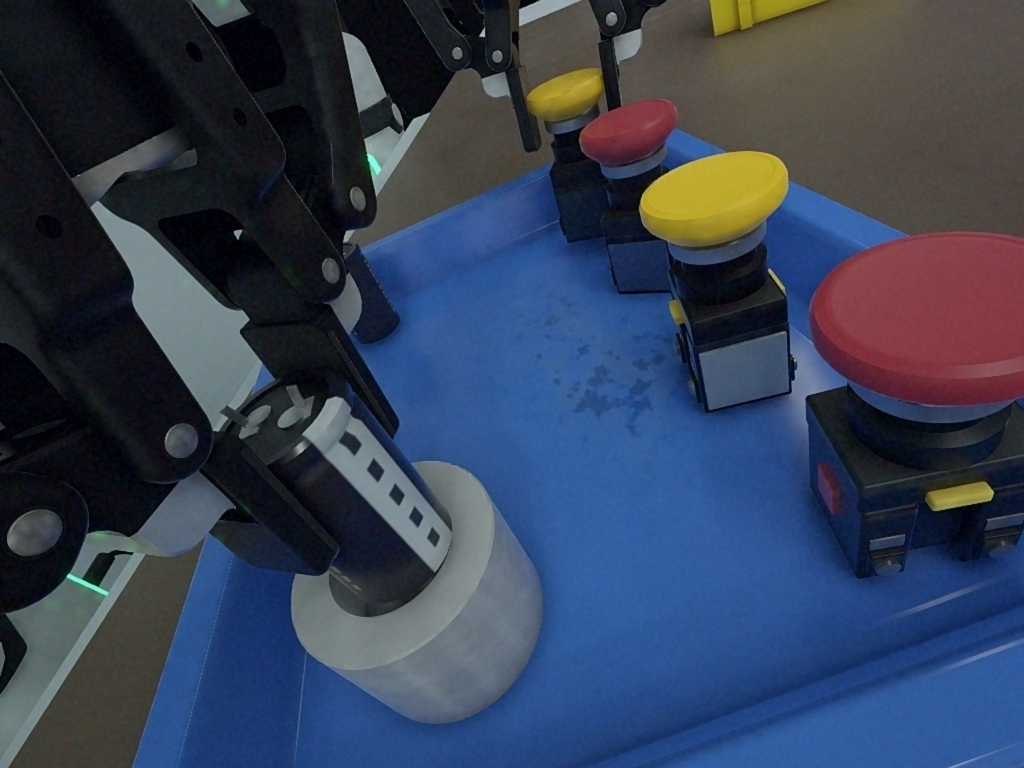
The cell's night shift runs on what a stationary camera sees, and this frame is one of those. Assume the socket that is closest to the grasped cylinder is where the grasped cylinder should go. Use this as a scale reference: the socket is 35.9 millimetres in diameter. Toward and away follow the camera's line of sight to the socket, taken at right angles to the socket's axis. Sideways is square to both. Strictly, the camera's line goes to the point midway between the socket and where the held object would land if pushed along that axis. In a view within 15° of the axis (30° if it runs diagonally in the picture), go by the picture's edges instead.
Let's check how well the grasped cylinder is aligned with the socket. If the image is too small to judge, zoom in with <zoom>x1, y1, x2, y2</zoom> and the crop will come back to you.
<zoom>190, 330, 520, 660</zoom>
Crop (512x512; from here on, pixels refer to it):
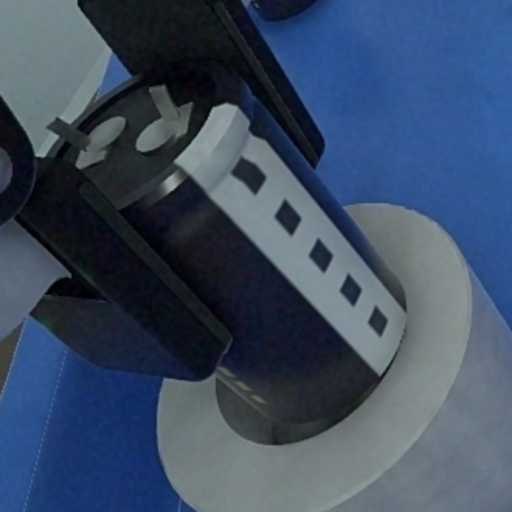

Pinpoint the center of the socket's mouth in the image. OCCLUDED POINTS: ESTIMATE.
(310, 339)

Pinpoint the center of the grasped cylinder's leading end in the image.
(327, 337)

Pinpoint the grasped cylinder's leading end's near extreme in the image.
(375, 387)

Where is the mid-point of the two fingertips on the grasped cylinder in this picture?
(222, 251)

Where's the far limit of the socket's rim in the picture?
(263, 288)

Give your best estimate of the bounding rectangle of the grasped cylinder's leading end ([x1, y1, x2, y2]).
[246, 260, 408, 426]

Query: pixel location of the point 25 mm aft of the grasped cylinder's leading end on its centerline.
(246, 253)

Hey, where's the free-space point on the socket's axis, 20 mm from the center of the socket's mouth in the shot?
(247, 274)

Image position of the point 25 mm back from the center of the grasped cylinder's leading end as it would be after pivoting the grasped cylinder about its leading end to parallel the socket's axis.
(248, 251)

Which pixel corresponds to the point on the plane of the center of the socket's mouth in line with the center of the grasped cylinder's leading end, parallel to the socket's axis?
(328, 338)

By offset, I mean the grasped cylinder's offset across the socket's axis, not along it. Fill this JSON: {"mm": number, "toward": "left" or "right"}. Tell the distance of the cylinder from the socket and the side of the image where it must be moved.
{"mm": 2, "toward": "left"}

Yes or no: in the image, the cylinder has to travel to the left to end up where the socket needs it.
Yes

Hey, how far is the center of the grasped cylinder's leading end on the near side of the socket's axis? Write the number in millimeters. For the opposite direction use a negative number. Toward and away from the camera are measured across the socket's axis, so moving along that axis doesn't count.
3

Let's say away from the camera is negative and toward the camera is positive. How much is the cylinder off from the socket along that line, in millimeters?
+3 mm
